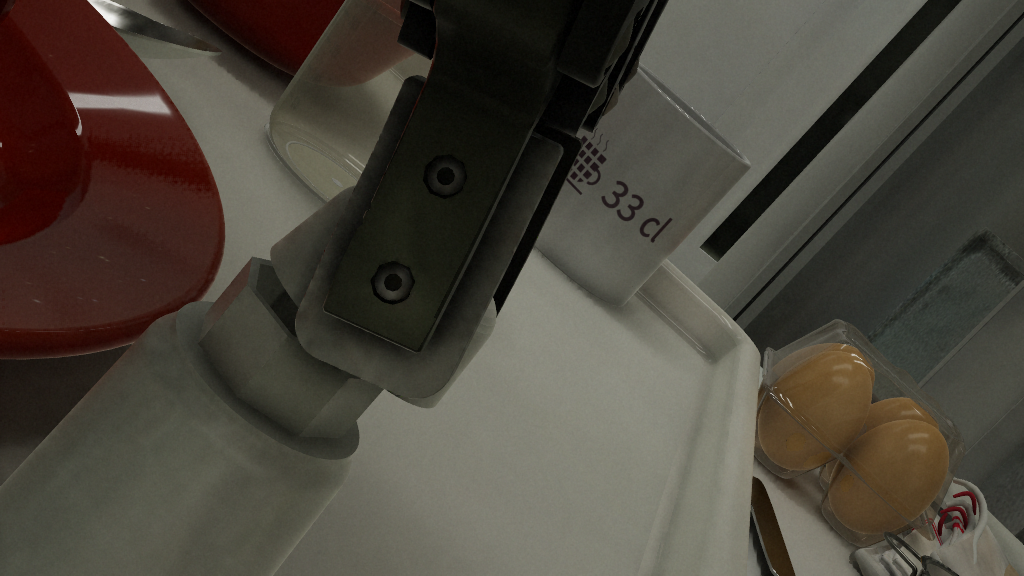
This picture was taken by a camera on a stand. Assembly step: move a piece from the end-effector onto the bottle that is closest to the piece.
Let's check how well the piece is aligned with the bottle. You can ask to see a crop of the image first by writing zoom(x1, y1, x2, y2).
zoom(180, 110, 540, 470)
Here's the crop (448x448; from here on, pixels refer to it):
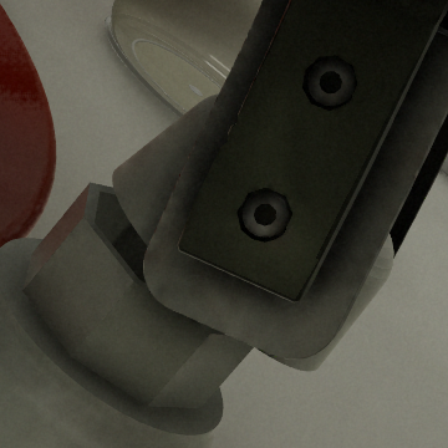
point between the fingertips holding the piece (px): (265, 296)
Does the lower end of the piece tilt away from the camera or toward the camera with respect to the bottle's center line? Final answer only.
toward
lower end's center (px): (219, 266)
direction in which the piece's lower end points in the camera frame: [-0.70, 0.69, 0.16]
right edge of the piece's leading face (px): (320, 364)
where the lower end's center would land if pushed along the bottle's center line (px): (204, 284)
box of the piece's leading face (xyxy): [112, 165, 321, 370]
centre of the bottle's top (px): (175, 260)
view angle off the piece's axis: 75.1 degrees
